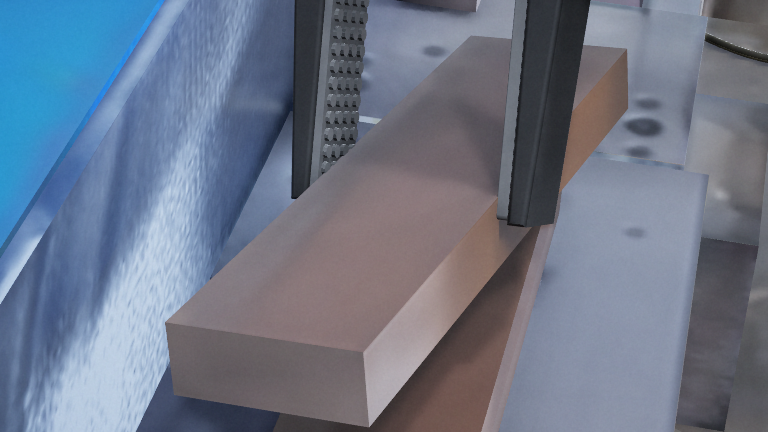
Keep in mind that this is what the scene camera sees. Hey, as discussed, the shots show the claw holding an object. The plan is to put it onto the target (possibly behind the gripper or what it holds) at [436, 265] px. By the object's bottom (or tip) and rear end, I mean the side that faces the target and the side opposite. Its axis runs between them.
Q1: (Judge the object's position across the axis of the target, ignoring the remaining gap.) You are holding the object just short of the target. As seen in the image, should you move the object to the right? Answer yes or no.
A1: Yes
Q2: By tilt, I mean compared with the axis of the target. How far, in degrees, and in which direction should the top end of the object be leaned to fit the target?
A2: 7.4° to the right
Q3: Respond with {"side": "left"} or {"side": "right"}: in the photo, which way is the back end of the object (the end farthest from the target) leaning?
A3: {"side": "left"}
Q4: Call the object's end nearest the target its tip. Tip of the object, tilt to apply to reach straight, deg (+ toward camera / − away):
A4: -8.4°
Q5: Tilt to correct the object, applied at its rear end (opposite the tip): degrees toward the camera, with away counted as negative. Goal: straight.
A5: 8.4°
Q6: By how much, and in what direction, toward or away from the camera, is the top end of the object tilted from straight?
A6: 8.4° away from the camera
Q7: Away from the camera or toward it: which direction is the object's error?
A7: Toward the camera.
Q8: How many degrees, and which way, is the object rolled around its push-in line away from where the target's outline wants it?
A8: 10.8° clockwise.
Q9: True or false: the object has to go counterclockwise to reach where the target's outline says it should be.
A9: True.
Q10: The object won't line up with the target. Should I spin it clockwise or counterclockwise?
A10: Spin it 10.8° counterclockwise.
